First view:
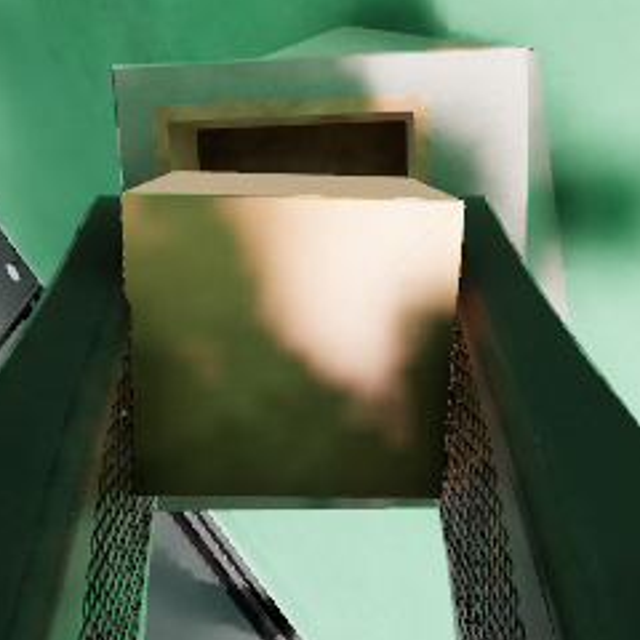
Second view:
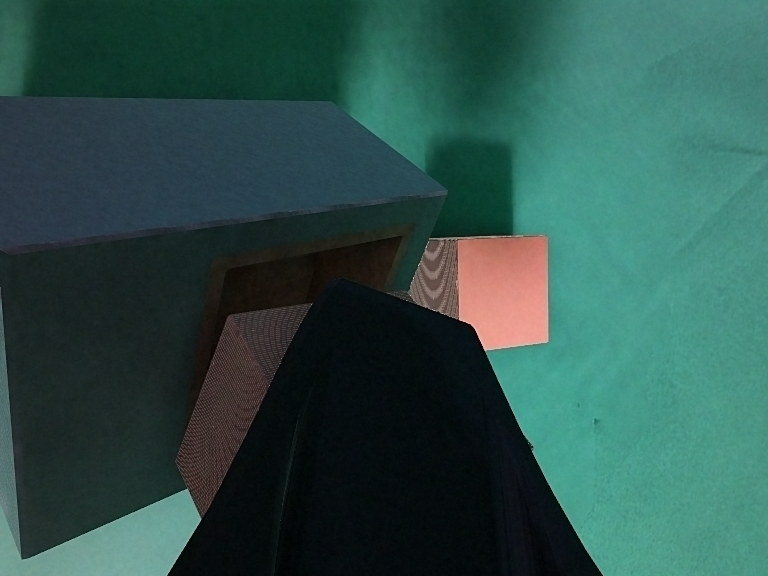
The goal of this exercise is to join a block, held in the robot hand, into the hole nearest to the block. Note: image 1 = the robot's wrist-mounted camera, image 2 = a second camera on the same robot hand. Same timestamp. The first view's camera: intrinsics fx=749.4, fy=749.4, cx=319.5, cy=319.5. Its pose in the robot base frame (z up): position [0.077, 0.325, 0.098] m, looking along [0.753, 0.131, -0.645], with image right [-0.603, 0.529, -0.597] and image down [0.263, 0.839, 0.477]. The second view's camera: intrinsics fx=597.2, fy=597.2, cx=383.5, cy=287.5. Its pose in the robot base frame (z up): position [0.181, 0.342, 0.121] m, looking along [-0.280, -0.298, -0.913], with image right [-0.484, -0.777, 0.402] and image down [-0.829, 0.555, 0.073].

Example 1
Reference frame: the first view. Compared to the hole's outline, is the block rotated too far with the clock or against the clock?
with

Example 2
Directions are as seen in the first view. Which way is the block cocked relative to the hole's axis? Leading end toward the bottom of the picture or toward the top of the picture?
up

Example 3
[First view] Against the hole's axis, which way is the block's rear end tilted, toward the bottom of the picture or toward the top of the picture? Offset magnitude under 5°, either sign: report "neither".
neither

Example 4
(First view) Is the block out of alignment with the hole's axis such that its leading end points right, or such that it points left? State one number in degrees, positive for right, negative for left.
-6

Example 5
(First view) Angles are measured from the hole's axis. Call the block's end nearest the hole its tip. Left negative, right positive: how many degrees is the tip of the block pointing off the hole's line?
-6°

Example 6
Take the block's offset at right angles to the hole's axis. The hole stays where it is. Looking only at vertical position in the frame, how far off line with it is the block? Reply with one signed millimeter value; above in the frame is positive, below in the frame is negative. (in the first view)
-6.3 mm

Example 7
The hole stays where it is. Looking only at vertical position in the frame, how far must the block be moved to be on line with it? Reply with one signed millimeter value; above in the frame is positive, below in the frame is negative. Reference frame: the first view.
+6.3 mm
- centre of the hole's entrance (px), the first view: [295, 236]
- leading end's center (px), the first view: [291, 288]
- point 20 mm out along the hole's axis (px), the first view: [279, 250]
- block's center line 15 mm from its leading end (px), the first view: [291, 316]
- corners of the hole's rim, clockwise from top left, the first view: [167, 121], [414, 110], [417, 346], [185, 352]
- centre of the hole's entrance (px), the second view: [300, 334]
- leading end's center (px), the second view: [291, 373]
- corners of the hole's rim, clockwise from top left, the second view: [225, 269], [403, 235], [349, 376], [194, 436]
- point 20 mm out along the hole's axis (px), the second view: [376, 422]
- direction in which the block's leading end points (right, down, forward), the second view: [-0.54, -0.68, 0.50]
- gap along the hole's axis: 6.9 mm
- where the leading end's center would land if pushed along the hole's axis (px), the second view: [267, 343]
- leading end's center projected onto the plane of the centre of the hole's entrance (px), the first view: [295, 281]

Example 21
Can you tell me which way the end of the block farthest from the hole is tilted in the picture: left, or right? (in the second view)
Left

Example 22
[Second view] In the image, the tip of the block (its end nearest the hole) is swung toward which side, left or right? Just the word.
right
